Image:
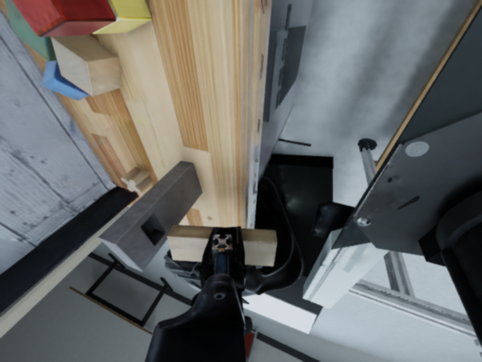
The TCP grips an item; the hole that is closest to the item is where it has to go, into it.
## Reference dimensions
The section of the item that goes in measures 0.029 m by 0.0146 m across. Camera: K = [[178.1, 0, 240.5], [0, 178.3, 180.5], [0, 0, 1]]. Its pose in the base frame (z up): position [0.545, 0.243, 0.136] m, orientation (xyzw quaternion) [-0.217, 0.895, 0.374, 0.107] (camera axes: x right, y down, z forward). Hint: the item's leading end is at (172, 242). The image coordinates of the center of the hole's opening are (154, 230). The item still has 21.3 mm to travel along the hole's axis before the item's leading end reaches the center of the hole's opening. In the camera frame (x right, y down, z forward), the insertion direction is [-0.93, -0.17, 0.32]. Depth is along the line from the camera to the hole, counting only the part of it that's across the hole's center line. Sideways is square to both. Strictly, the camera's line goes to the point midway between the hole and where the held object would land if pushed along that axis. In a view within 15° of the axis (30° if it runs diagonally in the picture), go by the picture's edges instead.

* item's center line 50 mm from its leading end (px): (228, 246)
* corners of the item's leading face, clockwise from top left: (173, 224), (178, 247), (172, 260), (166, 236)
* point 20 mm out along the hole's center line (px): (171, 235)
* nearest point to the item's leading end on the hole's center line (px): (173, 236)
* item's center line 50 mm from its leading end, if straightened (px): (223, 260)
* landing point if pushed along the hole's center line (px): (154, 236)
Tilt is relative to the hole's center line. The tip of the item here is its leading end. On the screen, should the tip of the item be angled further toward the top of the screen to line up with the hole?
Yes
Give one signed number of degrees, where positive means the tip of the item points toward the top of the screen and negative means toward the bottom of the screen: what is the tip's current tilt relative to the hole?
-13
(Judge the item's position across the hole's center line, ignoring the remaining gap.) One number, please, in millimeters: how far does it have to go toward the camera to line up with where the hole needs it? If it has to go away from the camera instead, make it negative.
+3.5 mm
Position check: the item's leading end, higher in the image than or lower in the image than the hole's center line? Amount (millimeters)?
lower, 4.8 mm
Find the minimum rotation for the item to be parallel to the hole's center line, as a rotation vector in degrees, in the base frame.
[-7, 14, 5]
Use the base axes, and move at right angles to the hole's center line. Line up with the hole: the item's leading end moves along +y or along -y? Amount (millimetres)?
-y, 4.6 mm
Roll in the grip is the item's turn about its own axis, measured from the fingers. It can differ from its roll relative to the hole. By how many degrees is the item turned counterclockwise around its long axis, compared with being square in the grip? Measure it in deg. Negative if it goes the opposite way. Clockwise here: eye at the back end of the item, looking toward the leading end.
-1
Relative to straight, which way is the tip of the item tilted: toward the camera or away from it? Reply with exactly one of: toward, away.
toward
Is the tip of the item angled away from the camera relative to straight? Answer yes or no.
no
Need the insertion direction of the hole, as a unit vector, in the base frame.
[0.91, 0.41, 0.00]
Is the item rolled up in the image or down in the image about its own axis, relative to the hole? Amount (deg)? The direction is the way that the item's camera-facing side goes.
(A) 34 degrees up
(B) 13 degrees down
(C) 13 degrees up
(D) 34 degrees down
C
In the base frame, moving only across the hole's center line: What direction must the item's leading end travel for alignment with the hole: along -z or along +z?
-z
